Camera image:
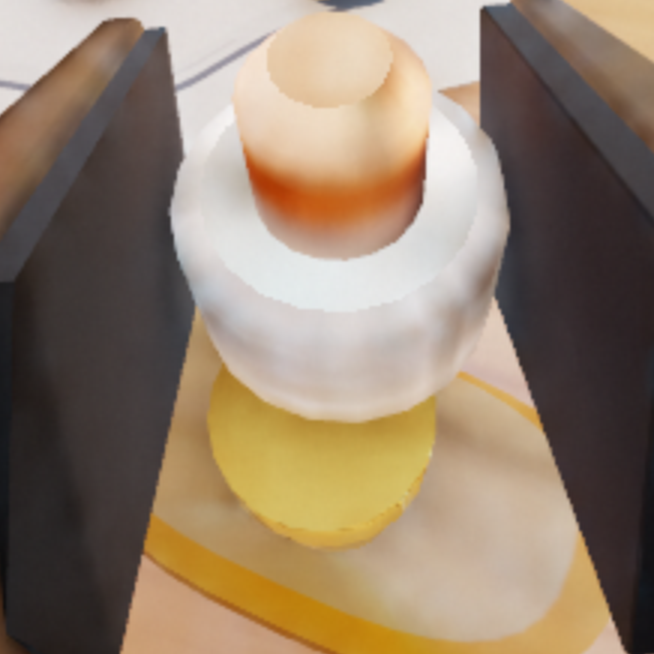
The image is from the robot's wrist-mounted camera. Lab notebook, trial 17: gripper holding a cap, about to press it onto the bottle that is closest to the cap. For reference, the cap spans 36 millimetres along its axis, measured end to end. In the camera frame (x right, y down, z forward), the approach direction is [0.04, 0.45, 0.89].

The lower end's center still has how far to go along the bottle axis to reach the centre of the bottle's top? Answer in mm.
Can't tell exactly when looking along the axis: about 4 to 16 mm. A side view would help.

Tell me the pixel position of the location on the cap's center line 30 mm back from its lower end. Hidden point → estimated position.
(332, 109)

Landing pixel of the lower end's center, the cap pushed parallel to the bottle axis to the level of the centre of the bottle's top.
(348, 305)

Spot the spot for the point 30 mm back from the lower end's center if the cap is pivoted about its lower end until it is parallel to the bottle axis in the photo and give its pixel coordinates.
(331, 140)

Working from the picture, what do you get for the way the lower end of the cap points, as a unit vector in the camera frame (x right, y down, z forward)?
[0.04, 0.53, 0.85]

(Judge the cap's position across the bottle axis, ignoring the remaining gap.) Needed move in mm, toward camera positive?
11.4 mm

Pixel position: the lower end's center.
(346, 281)

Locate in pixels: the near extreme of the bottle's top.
(340, 531)

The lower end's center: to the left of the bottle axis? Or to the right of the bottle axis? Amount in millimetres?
Right, 4.8 mm

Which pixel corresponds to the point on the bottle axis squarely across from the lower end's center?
(317, 392)

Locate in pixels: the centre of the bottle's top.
(321, 410)

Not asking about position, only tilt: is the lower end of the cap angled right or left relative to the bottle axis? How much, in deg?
Left, 1 deg

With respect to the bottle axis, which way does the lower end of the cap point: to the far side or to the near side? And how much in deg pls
Near side, 5 deg

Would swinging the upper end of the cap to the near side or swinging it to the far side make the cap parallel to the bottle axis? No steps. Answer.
Near side
